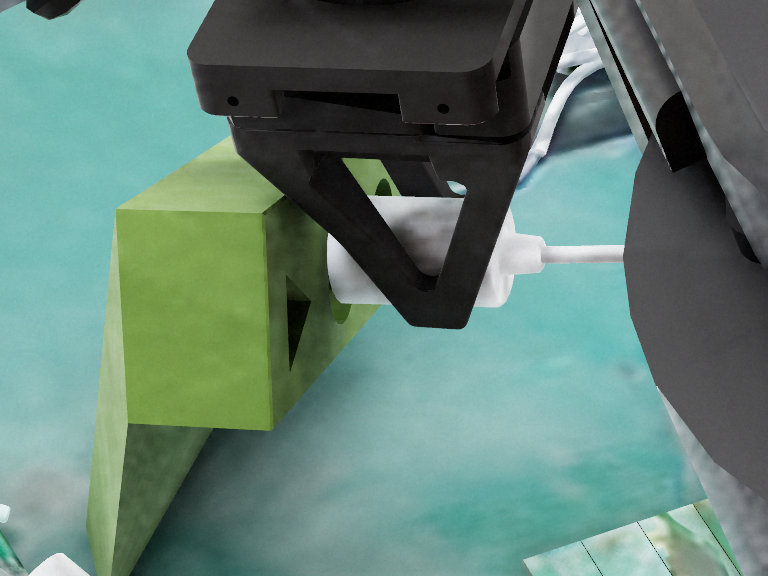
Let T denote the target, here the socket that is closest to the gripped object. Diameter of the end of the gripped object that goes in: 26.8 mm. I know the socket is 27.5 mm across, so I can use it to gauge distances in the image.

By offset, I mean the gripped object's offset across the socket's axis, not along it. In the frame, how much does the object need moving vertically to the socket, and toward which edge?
5 mm, toward the bottom edge

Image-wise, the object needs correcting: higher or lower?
Lower

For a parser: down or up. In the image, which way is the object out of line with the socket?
up

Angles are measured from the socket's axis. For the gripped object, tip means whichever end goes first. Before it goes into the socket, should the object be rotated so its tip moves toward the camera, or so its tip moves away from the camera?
It should be rotated so its tip moves toward the camera.

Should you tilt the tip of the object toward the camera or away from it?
toward

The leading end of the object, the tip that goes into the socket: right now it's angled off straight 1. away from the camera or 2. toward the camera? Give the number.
1

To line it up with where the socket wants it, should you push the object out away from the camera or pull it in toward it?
Push out
